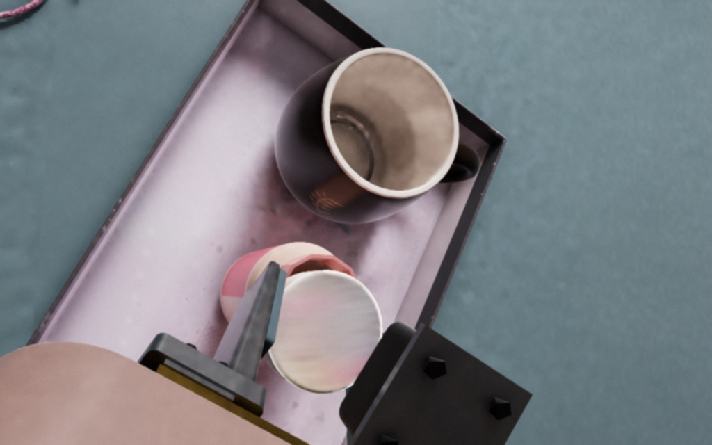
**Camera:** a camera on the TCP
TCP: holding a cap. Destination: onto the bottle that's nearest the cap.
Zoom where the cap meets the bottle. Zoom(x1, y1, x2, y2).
zoom(180, 200, 410, 430)
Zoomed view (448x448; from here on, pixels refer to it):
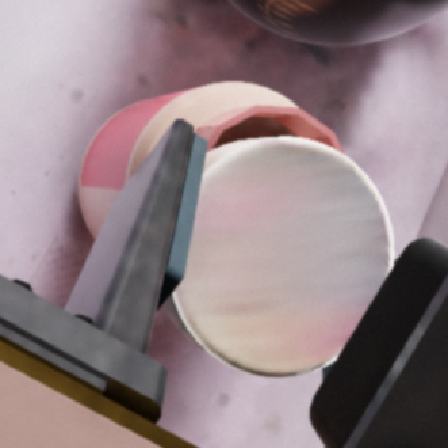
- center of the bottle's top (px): x=274, y=191
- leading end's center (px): x=256, y=247
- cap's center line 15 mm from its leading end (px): x=281, y=254
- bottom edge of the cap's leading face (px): x=239, y=359
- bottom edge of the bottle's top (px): x=261, y=280
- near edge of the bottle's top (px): x=191, y=179
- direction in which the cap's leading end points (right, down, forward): [-0.37, 0.11, 0.92]
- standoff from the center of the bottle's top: 9.9 mm
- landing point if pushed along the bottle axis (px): x=239, y=244
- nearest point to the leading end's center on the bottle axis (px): x=292, y=193

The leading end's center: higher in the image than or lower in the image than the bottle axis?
lower

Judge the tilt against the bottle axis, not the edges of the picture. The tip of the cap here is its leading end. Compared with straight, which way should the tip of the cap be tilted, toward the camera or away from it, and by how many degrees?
Toward the camera, 2°

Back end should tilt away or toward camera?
away

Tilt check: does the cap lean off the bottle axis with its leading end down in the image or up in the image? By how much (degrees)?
0 degrees

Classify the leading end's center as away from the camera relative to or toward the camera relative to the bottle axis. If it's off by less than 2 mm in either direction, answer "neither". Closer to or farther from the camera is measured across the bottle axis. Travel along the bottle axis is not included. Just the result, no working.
toward

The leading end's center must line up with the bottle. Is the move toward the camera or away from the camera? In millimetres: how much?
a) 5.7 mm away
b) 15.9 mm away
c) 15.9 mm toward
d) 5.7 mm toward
a
